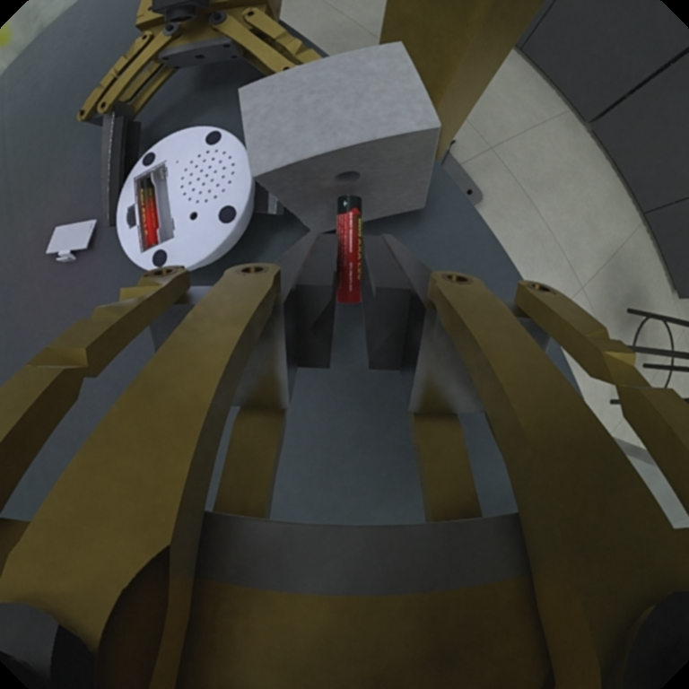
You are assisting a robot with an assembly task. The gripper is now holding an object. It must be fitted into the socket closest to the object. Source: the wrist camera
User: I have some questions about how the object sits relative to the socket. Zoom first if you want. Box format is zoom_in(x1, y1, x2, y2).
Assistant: zoom_in(270, 140, 430, 300)
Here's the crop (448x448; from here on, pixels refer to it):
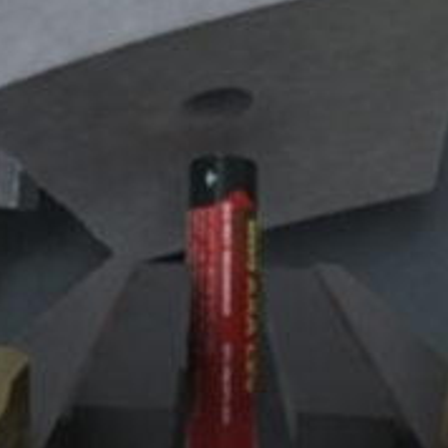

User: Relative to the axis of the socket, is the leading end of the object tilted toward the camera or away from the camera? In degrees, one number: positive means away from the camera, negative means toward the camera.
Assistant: -9

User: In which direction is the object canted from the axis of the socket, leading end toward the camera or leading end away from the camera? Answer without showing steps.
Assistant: Toward

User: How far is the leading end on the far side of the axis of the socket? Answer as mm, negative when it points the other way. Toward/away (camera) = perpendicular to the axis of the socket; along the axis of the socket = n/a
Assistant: 8.1

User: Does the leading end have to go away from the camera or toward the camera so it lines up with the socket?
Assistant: Toward
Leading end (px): (222, 156)
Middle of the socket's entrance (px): (214, 107)
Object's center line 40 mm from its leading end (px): (220, 425)
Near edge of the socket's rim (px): (209, 90)
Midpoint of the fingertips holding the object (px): (223, 335)
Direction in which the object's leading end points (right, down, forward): [0.01, -0.97, -0.23]
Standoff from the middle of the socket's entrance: 4.3 mm
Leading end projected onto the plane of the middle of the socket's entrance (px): (216, 130)
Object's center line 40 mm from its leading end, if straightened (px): (287, 417)
